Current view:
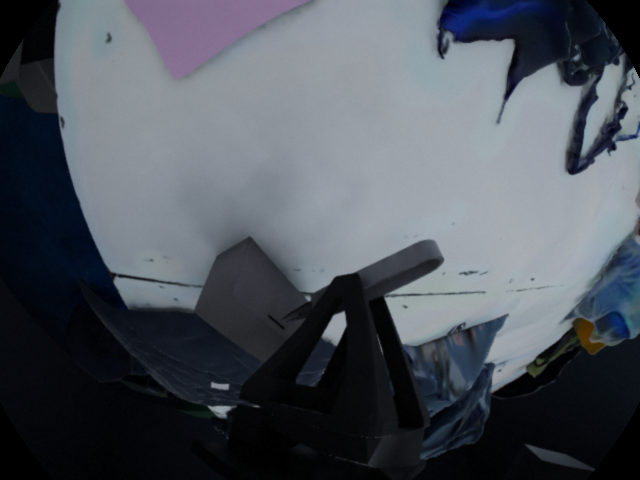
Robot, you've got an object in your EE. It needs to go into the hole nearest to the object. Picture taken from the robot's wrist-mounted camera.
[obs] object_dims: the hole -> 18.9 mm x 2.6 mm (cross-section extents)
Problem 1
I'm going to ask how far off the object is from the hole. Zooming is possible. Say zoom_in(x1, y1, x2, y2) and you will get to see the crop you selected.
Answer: zoom_in(260, 270, 360, 370)
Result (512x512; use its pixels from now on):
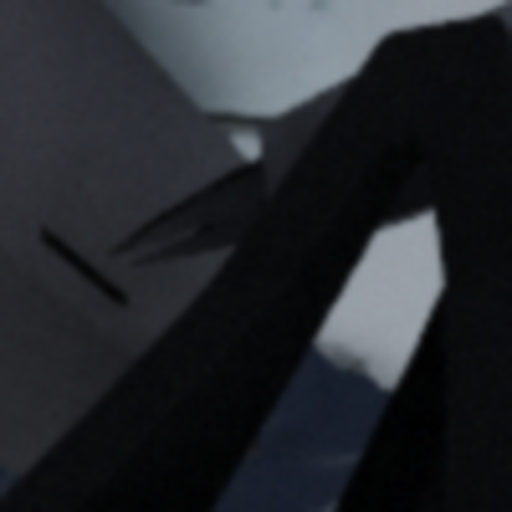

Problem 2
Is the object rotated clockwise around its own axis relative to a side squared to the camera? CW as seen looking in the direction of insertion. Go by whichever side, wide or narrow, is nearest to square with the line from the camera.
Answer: Yes

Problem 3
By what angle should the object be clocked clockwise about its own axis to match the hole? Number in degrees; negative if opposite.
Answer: 15

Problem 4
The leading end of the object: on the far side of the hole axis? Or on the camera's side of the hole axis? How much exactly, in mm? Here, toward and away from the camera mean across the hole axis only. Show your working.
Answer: Leading end at [116, 262], hole at [85, 269]
Gap along the axis ≈ 4.9 mm
Pushed straight in, it lands at [85, 273]
Its miss has a component of 0.9 px towards the camera
Scale that way ≈ 3.93 px/mm
Offset = 0.9 / 3.93 = 0.2 mm
Final answer: 0.2 mm to the camera's side

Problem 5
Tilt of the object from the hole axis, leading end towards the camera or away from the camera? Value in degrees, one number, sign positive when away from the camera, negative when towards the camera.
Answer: 9

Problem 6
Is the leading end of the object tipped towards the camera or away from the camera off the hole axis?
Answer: Away

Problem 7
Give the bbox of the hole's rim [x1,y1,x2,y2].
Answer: [40, 225, 127, 310]

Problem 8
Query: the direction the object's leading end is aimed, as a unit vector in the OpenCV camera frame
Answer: [-0.81, 0.45, 0.38]

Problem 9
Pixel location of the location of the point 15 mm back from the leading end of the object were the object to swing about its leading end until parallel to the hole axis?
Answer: [213, 225]

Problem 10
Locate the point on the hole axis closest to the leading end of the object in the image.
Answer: [115, 258]

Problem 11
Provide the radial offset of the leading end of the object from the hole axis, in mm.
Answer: 0.5
